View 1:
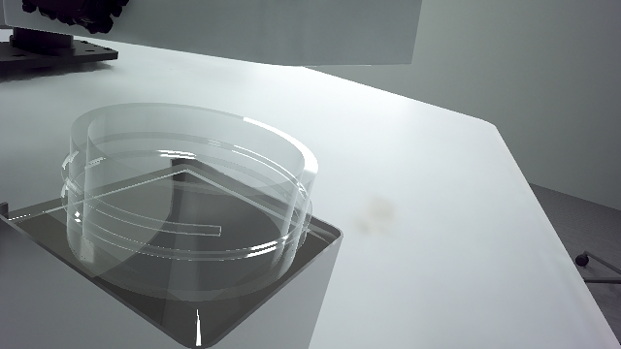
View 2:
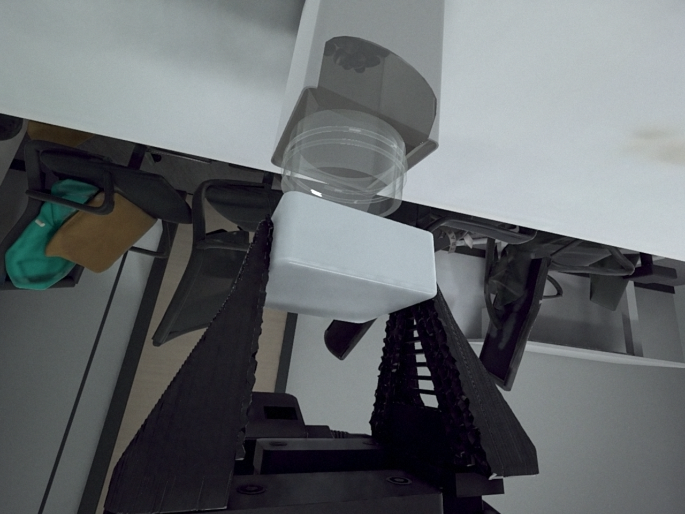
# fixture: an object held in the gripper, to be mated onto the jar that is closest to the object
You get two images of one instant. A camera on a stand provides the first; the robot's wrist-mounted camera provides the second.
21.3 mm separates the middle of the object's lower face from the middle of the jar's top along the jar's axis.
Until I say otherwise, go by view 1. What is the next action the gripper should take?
Tilt the object's tail end 7° right and 6° to the near side, pivoting on its leading end. Move the object 0.32 cm left. Then push it straight on.
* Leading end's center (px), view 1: (235,47)
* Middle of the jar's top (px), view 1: (204,140)
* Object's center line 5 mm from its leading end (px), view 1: (236,21)
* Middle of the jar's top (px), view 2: (341,196)
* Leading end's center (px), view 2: (335,245)
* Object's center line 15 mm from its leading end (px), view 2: (332,278)
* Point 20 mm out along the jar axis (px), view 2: (335,240)
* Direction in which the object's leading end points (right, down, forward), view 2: [0.05, -0.91, 0.41]
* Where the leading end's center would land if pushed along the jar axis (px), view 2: (341,200)
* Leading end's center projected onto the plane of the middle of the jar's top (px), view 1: (218,144)
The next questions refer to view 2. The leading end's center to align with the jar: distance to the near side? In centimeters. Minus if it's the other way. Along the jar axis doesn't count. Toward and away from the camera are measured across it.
0.33
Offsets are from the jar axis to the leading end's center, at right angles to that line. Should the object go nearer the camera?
Yes
